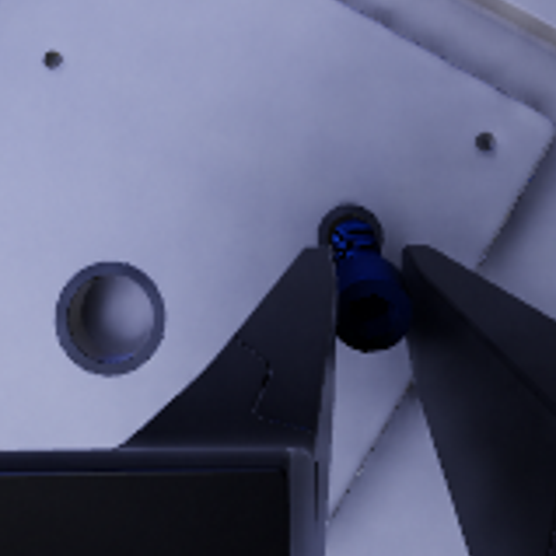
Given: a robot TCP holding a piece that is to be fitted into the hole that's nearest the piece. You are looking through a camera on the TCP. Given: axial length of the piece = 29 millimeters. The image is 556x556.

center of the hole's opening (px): (350, 237)
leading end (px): (353, 237)
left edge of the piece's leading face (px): (331, 238)
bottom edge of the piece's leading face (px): (352, 257)
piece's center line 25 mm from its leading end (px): (369, 304)
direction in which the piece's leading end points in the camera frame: [0.01, -0.29, 0.96]

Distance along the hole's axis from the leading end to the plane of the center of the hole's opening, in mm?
Hard to tell from nearly end-on: about 0 to 12 mm. A side view would help.
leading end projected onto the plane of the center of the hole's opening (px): (352, 237)
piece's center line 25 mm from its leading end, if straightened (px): (360, 244)

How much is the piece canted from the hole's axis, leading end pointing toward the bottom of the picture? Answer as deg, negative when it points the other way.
-21.6

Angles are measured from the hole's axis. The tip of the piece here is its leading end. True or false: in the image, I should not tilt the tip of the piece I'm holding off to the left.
True
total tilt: 21.8°
